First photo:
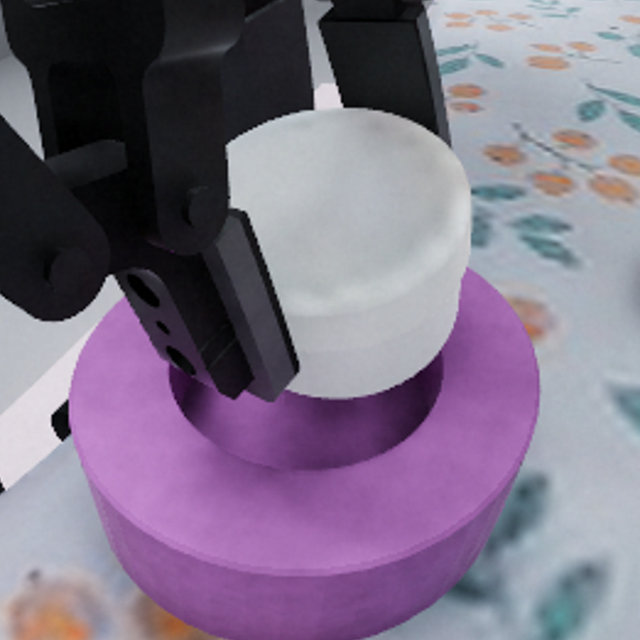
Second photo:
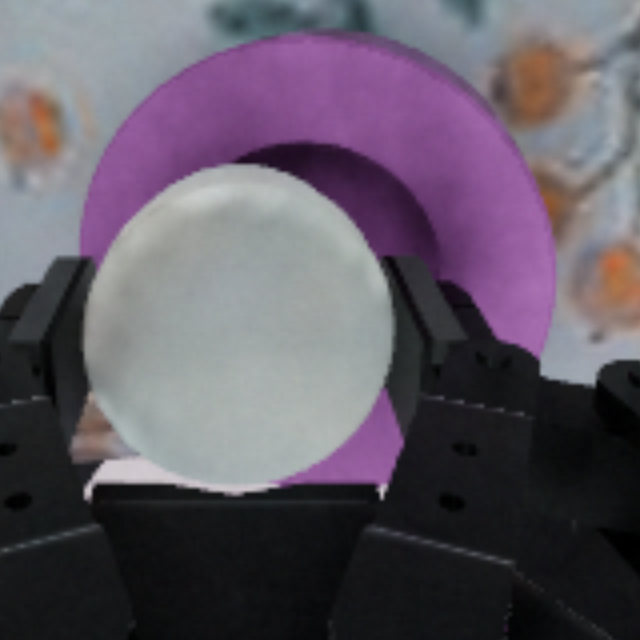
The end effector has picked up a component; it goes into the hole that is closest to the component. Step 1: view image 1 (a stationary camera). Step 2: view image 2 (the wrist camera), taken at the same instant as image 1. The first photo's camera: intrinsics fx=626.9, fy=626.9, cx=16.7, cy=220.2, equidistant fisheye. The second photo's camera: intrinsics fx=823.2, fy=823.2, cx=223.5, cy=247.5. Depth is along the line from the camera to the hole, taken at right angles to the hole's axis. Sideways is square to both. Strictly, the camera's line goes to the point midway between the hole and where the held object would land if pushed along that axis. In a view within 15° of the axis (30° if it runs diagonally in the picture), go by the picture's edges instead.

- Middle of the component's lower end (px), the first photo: (339, 297)
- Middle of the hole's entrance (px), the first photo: (305, 354)
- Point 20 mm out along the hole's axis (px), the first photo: (303, 275)
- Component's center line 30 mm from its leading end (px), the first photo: (320, 186)
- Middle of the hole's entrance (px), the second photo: (300, 283)
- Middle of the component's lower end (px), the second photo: (236, 288)
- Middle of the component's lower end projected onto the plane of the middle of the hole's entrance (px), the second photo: (243, 277)
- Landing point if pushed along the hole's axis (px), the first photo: (339, 323)
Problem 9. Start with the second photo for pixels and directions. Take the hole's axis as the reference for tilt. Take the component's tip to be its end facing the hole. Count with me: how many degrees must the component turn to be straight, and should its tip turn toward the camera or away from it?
6 degrees, toward the camera.
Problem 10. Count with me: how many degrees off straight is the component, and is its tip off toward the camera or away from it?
6 degrees, away from the camera.
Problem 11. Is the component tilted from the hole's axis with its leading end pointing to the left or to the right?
Left
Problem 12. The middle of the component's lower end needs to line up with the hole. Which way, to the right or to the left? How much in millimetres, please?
Right, 11.0 mm
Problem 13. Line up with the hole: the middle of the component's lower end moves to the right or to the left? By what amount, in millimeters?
Right, 11.0 mm
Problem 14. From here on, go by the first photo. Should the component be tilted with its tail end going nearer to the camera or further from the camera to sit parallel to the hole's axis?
Further
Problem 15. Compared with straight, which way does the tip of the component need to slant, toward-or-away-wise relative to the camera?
Toward the camera
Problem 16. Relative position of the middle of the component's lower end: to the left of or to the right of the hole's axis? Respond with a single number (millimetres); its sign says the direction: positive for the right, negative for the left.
+7.3
